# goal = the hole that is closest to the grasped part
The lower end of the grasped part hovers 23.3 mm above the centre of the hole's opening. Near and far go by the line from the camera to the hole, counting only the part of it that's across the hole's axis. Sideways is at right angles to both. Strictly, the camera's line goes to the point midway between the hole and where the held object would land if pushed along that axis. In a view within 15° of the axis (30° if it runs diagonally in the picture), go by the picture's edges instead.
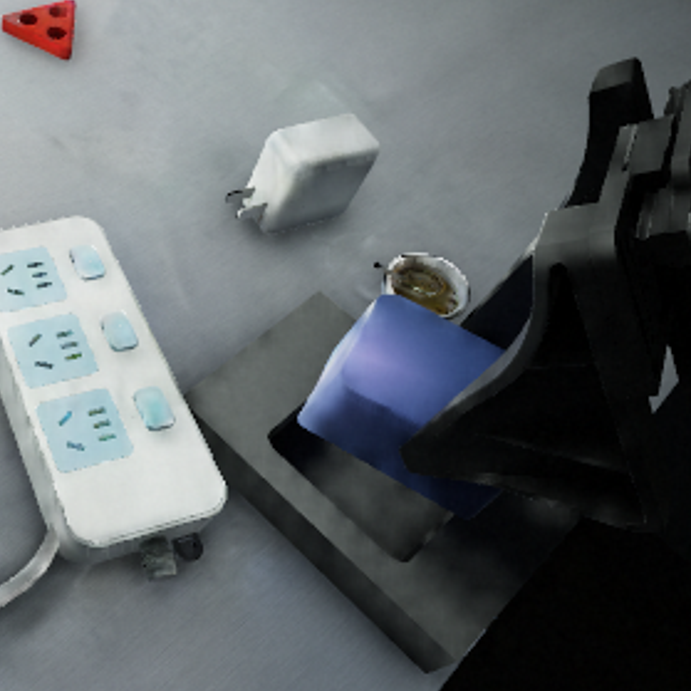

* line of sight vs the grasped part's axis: 45.4°

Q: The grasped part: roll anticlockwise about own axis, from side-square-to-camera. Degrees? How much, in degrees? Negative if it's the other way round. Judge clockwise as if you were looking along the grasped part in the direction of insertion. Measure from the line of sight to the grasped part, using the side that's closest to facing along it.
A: 13.6

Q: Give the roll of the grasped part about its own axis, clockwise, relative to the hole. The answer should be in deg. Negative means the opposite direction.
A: -15.9

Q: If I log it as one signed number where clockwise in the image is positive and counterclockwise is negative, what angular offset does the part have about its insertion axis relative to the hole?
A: -15.9°
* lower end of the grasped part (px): (399, 425)
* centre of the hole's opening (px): (371, 460)

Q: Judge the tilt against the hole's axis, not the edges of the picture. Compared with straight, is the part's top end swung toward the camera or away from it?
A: The top end is swung away from the camera.
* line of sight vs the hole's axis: 37.1°

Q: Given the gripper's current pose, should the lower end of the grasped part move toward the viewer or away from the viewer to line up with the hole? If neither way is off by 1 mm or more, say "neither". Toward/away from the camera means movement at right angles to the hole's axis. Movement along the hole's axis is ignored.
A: toward

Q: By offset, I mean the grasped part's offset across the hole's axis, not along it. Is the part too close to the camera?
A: No.
